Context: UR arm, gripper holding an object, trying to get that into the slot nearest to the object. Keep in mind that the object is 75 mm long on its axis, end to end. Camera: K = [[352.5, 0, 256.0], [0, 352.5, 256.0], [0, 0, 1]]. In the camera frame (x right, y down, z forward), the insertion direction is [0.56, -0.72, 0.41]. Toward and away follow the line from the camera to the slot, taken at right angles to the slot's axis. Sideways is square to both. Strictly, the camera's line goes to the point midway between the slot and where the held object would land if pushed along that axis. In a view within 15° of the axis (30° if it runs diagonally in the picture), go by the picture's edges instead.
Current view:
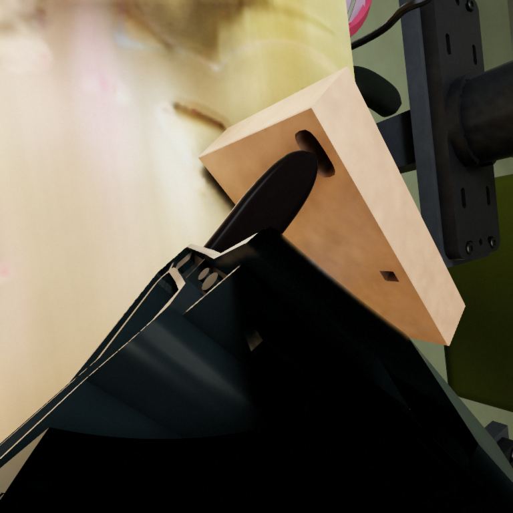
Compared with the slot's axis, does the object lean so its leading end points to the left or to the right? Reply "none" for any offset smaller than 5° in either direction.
none

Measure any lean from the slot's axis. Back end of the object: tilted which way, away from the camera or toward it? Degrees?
Away from the camera, 9°

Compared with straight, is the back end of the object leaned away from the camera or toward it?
Away from the camera

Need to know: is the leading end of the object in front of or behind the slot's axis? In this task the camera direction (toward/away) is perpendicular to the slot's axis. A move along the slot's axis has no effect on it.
In front

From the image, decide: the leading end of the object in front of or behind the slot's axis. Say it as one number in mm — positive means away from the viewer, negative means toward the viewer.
-5.5

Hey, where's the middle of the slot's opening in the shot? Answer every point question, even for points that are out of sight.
(315, 154)

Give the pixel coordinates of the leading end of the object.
(311, 156)

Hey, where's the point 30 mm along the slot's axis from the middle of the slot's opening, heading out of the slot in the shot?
(263, 218)

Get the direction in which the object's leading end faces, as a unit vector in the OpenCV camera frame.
[0.61, -0.75, 0.26]

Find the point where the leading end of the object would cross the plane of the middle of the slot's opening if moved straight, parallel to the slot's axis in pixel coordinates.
(321, 143)

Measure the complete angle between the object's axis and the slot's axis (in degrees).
9°
